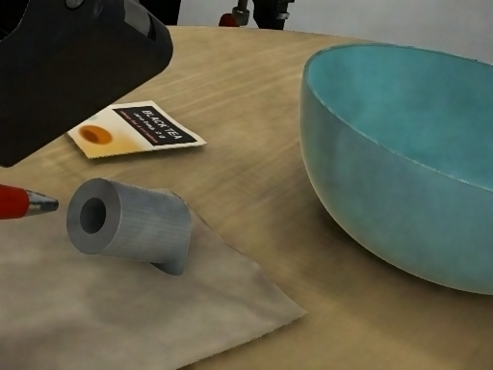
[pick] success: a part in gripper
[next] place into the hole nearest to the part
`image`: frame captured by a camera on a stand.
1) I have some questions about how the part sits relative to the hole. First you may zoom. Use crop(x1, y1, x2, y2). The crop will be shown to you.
crop(10, 150, 140, 280)
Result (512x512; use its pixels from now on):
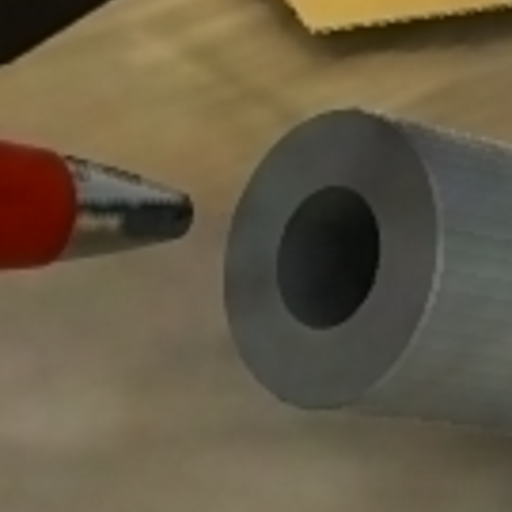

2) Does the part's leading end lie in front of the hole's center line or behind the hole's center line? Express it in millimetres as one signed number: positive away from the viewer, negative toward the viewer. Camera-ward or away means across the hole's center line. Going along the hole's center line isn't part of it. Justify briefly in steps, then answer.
Leading end at [182, 214], hole at [327, 257]
Gap along the axis ≈ 12.5 mm
Pushed straight in, it lands at [285, 234]
Its miss has a component of 46.0 px away from the viewer
Scale that way ≈ 7.52 px/mm
Offset = 46.0 / 7.52 = 6.1 mm
So: 6.1

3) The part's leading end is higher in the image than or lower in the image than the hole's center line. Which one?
Higher

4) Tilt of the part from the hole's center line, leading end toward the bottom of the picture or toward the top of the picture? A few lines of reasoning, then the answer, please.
Leading end at [182, 214]
10 mm back along its center line: [89, 210]
If it were straight, that would be at [93, 197]
The difference has a component of 12.7 px toward the bottom of the picture
At about 11.56 px/mm, that's 12.7 / 11.56 = 1.1 mm
Its rear end leans asin(1.1 / 10) = 6° that way, so its leading end points toward the top of the picture
So: Up
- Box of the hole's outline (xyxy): [276, 185, 380, 329]
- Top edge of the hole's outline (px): [342, 186]
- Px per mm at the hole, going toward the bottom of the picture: 10.9
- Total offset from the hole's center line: 6.3 mm
